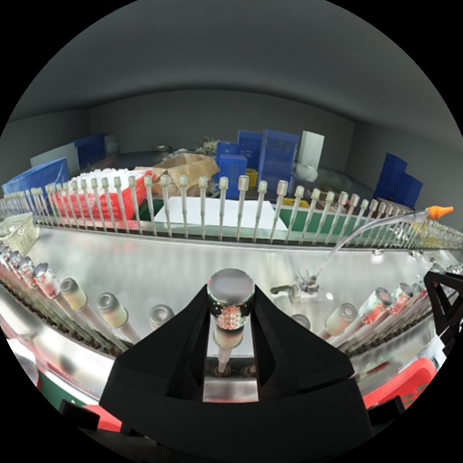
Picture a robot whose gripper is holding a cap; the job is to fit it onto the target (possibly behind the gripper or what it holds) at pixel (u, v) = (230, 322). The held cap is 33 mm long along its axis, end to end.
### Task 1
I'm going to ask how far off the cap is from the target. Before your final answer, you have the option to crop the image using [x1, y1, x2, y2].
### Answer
[190, 260, 290, 360]
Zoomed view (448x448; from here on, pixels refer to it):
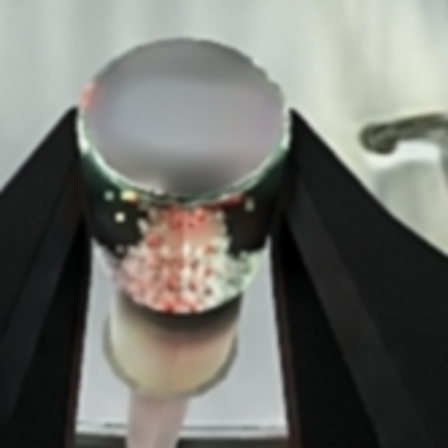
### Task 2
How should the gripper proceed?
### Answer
Tilt the cap's tail end 4 degrees right, pivoting on its lower end. Shift the cap 4.6 mm toward the camera. Then push it straight on.
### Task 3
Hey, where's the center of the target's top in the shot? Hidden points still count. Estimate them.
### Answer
[181, 279]
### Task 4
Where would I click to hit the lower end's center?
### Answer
[180, 236]
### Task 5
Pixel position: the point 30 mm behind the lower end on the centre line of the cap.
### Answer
[183, 122]
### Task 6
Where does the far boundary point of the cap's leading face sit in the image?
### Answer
[193, 167]
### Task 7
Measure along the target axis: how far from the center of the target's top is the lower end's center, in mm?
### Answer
5.6 mm
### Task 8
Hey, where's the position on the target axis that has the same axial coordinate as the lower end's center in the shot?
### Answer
[184, 264]
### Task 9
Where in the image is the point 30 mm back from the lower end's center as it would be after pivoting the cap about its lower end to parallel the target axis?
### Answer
[200, 120]
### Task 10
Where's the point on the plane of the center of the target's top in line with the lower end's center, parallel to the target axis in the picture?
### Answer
[177, 252]
